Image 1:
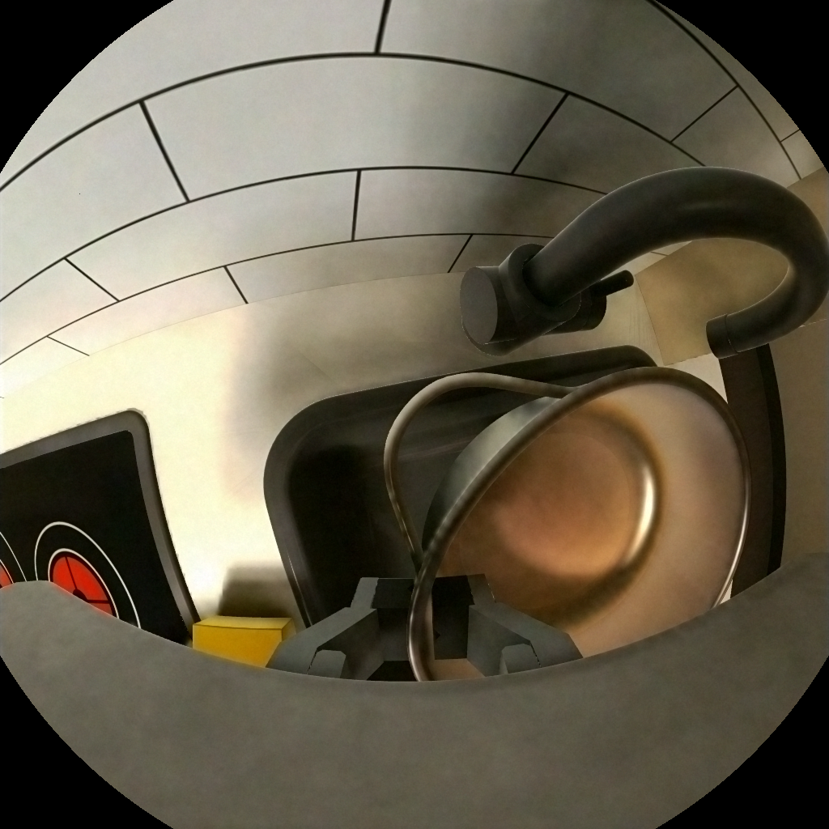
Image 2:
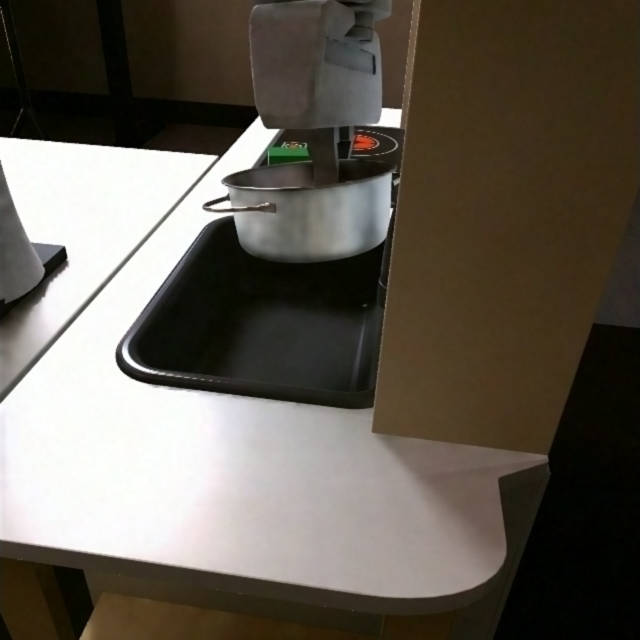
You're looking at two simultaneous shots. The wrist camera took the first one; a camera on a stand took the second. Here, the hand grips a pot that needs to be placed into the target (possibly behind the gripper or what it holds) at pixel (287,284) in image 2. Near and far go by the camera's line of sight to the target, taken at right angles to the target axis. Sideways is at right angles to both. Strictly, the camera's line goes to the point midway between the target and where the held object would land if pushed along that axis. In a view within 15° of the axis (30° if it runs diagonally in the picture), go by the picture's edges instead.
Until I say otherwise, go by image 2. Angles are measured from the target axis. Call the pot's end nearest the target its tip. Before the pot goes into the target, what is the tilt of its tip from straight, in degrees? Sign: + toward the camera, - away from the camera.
+11.2°
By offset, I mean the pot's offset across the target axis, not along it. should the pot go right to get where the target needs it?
no
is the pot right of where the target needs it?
yes
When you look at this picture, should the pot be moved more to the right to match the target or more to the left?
left
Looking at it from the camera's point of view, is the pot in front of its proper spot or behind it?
behind
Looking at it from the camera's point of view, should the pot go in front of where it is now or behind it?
front
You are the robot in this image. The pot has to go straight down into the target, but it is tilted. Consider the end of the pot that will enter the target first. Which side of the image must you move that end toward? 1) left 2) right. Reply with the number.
1
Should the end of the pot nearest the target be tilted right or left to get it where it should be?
left
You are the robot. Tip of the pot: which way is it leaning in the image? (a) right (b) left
a
